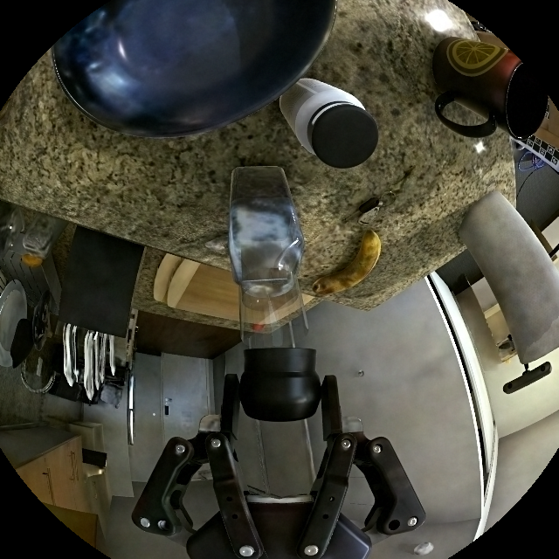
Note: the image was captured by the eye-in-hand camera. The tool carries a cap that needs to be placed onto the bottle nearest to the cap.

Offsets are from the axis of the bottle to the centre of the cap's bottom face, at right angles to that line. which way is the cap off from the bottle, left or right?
right
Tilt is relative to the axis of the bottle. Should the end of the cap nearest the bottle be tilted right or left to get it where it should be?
left
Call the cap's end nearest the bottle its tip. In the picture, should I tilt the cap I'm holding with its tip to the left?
Yes
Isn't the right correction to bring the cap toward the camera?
Yes
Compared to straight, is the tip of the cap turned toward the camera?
Yes
